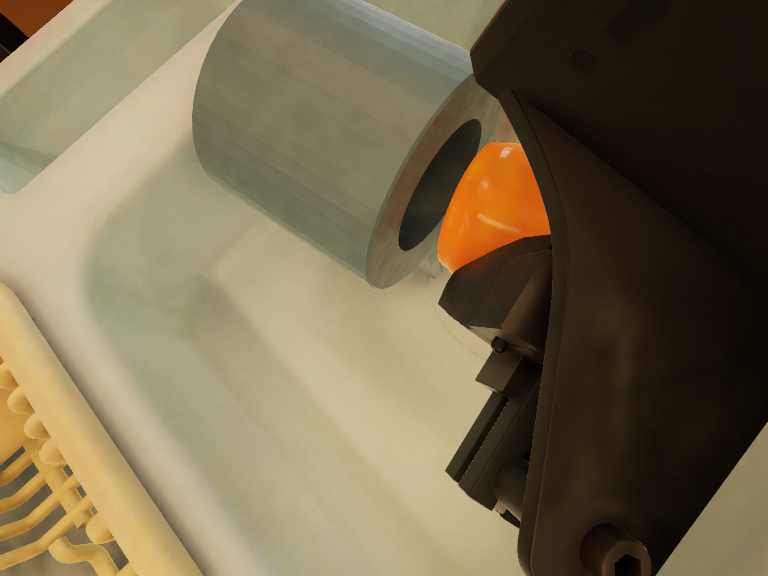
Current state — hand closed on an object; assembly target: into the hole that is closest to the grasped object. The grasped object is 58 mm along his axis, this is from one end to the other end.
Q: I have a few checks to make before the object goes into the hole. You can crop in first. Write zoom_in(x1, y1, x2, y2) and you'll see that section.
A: zoom_in(340, 80, 560, 300)
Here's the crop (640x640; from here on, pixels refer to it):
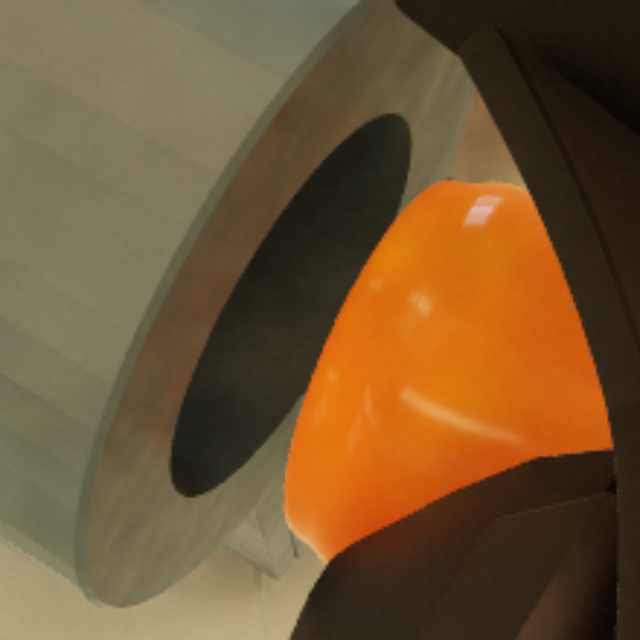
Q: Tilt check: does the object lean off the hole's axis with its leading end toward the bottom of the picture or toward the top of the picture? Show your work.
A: Leading end at (362, 358)
10 mm back along its center line: (477, 405)
If it were straight, that would be at (470, 420)
The difference has a component of 16.1 px toward the top of the picture
At about 13.15 px/mm, that's 16.1 / 13.15 = 1.2 mm
Its tail end leans asin(1.2 / 10) = 7° that way, so its leading end points toward the bottom of the picture
So: down
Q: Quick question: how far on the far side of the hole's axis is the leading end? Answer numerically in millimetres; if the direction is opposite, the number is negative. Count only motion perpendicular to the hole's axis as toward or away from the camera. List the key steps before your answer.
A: Leading end at (362, 358), hole at (294, 314)
Gap along the axis ≈ 7.3 mm
Pushed straight in, it lands at (286, 314)
Its miss has a component of 6.5 px nearer to the camera
Scale that way ≈ 3.39 px/mm
Offset = 6.5 / 3.39 = 1.9 mm
So: -1.9
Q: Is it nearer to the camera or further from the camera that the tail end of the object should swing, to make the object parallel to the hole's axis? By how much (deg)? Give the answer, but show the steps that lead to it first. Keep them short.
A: Leading end at (362, 358)
10 mm back along its center line: (477, 405)
If it were straight, that would be at (470, 420)
The difference has a component of 0.7 px nearer to the camera
At about 1.87 px/mm, that's 0.7 / 1.87 = 0.4 mm
Its tail end leans asin(0.4 / 10) = 2° that way, so its leading end points further from the camera
So: further, 2°
